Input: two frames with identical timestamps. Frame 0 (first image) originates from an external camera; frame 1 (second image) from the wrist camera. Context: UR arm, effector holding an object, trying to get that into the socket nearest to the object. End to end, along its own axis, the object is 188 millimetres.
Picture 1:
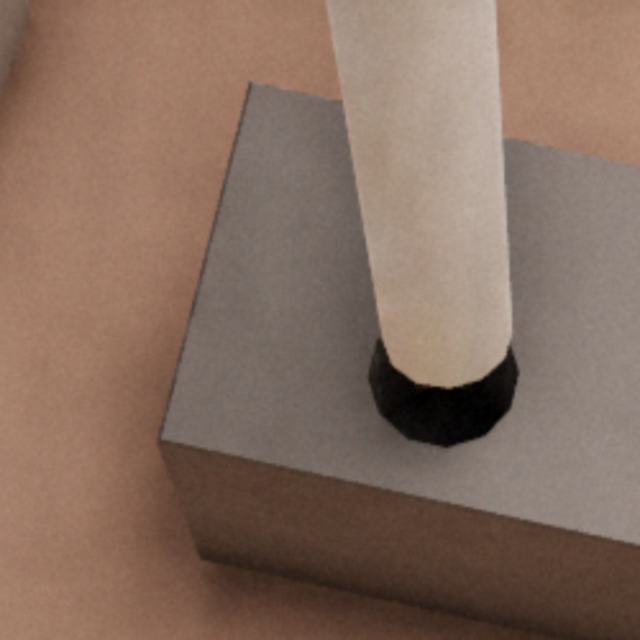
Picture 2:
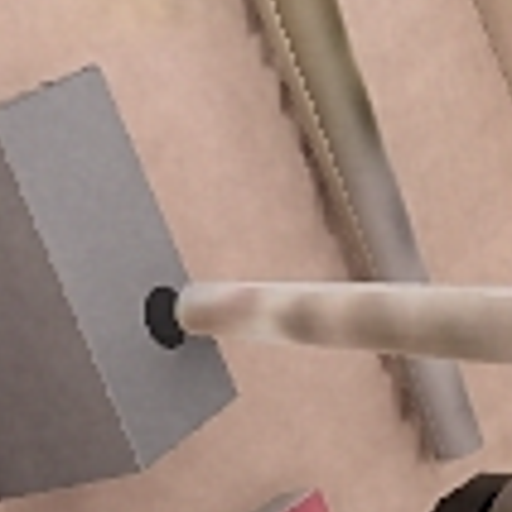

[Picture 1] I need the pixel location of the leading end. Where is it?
(447, 335)
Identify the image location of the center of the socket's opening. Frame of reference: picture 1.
(443, 374)
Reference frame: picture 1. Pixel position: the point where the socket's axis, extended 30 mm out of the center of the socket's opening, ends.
(441, 209)
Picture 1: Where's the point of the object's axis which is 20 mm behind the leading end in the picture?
(425, 131)
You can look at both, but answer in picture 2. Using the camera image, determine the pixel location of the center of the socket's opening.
(166, 317)
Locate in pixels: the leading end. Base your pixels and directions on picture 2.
(197, 308)
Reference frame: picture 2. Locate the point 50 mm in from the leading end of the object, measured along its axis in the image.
(425, 321)
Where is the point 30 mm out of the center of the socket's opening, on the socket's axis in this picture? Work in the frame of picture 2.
(317, 277)
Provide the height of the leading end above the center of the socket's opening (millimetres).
7 mm
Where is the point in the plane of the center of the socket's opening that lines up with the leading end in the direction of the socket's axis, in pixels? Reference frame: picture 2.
(164, 317)
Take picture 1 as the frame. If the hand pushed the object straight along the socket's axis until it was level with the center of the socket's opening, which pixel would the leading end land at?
(447, 368)
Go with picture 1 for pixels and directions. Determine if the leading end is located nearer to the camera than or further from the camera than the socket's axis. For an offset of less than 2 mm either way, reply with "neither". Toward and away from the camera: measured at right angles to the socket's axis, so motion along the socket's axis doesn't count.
neither
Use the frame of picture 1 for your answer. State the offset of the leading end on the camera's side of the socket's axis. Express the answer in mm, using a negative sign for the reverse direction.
0
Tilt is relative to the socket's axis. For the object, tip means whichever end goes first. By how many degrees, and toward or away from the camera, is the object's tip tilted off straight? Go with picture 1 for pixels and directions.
18 degrees, toward the camera.
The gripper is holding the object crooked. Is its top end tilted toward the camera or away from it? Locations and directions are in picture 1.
away
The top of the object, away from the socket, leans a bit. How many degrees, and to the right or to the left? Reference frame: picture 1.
3° to the left
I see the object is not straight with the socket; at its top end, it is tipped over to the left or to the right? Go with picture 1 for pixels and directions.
It is tipped to the left.
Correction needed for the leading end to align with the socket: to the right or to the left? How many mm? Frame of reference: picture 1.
0 mm
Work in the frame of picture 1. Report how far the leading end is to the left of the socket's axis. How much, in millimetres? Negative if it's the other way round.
0
